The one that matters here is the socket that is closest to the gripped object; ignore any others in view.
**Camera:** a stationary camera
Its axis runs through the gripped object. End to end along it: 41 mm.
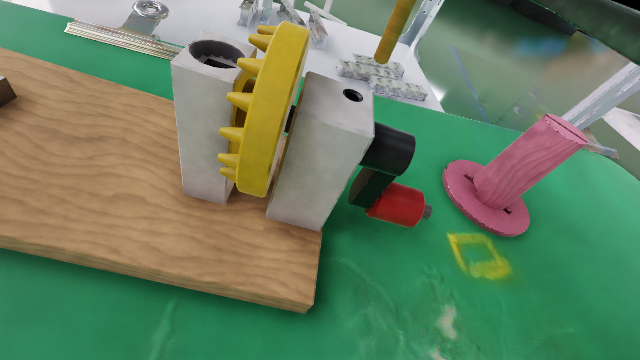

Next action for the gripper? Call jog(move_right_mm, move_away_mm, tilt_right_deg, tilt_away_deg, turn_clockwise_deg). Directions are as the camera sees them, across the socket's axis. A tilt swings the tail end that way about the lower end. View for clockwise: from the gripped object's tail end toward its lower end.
jog(-3.5, 0.3, 2, 0, 0)
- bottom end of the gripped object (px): (379, 61)
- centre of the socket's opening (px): (353, 95)
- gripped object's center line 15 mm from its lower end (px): (401, 12)
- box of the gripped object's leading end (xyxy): [372, 57, 386, 65]
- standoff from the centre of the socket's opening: 15 mm
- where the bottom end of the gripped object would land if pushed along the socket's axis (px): (361, 99)
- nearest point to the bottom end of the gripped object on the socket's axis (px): (370, 56)
